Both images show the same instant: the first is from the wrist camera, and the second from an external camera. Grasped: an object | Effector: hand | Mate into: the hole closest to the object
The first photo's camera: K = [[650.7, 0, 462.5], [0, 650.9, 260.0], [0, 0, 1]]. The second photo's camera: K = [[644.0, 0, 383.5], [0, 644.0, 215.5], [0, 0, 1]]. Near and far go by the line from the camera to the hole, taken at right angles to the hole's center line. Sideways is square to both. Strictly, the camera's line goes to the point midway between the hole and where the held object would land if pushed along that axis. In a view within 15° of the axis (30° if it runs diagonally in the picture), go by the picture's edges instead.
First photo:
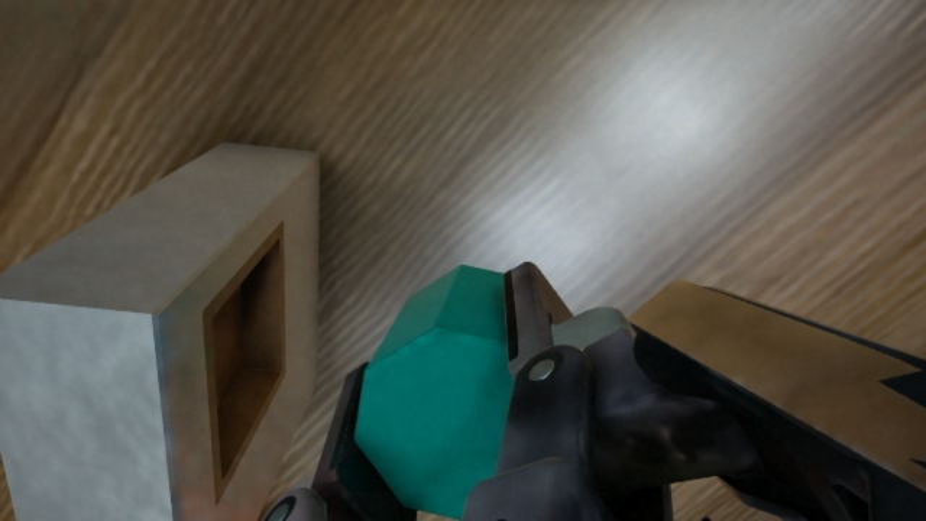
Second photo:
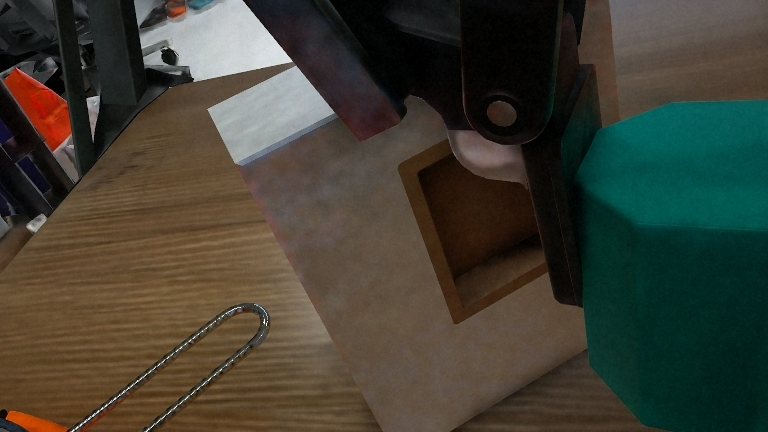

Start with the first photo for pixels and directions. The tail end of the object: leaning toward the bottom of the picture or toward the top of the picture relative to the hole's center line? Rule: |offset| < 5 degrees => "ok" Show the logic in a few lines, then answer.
Leading end at (383, 361)
20 mm back along its center line: (476, 382)
If it were straight, that would be at (477, 371)
The difference has a component of 11.4 px toward the bottom of the picture
At about 4.83 px/mm, that's 11.4 / 4.83 = 2.4 mm
Its tail end leans asin(2.4 / 20) = 7° that way, so its leading end points toward the top of the picture
Answer: Down

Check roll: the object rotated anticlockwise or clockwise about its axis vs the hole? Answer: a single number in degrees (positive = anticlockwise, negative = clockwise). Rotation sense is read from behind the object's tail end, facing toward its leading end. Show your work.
Across its leading end, its midline runs from (377, 400) to (390, 322)
Matched to the hole, that would run from (378, 397) to (388, 324)
So it's rolled about 6° clockwise
Answer: -6

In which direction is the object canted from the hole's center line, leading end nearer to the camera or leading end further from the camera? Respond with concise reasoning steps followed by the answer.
If it were straight, the object would be seen about 84° from end-on
It's seen about 82° from end-on
Its tail end leans 84 - 82 = 2° nearer to the camera, so its leading end points further from the camera
Answer: Further

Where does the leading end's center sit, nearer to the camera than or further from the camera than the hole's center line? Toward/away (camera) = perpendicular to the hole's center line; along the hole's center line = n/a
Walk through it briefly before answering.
The first photo: leading end at (383, 361), hole at (253, 349)
The second photo: leading end at (636, 213), hole at (514, 206)
Let g be the gap along the axis, d the offset away from the first photo's camera, and s the offset downward in the first photo
s ≈ -0.3 mm
In the first photo it looks 26.5 mm out along the axis: 0.96 g + 0.29 d = 26.5
In the second photo it looks -13.3 mm across the axis (down is positive): 0.86 d + 0.5 s = -13.3
Solving: g = 32.2 mm, d = -15.3 mm
Answer: Nearer
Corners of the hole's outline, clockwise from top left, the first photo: (279, 237), (281, 371), (221, 482), (211, 318)
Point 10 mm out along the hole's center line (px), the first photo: (295, 354)
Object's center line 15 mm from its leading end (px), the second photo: (692, 252)
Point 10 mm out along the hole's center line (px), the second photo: (539, 226)
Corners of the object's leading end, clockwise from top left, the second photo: (583, 133), (678, 97), (679, 280), (599, 314)
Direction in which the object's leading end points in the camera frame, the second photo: [-0.29, -0.43, 0.85]
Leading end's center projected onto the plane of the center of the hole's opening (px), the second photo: (536, 146)
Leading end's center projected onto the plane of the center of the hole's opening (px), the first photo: (231, 346)

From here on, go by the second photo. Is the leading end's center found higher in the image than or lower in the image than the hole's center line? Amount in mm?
13.7 mm higher

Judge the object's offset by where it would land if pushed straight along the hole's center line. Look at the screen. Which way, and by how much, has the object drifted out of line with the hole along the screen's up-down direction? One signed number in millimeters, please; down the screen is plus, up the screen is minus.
-13.7 mm
